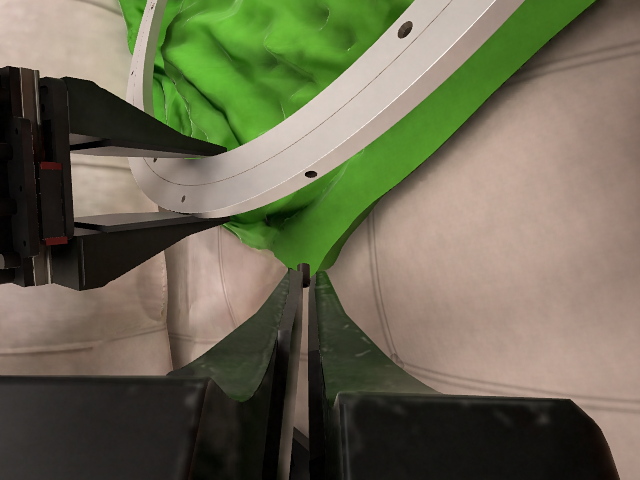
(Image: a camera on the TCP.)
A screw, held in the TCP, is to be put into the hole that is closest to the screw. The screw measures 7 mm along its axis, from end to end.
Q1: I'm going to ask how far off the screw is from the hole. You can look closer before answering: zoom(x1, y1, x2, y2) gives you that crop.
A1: zoom(220, 160, 380, 320)
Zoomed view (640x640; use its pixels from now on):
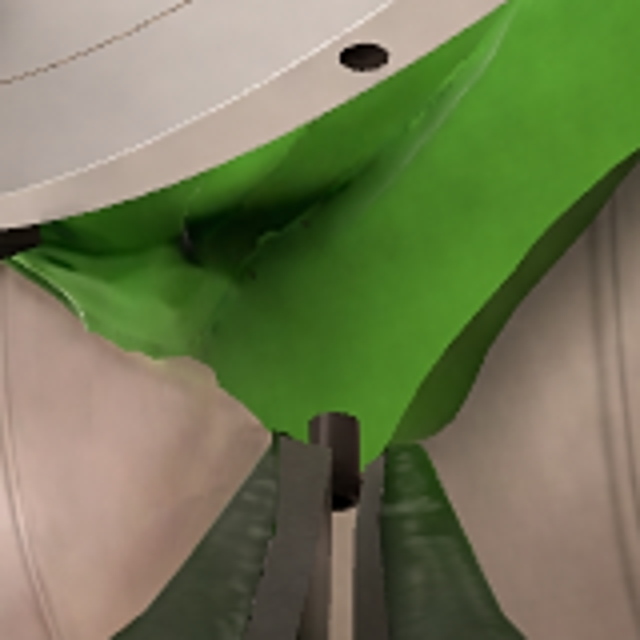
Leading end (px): [334, 423]
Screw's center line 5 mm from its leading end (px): [334, 478]
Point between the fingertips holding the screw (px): [340, 432]
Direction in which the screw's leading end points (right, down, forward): [-0.03, -0.87, 0.49]
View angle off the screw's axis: 64 degrees
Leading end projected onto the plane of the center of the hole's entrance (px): [327, 85]

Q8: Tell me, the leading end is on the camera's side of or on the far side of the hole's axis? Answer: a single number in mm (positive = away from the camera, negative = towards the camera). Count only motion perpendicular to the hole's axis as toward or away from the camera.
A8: 4.4

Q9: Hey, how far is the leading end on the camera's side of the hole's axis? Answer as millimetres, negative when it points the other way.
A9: -4.4
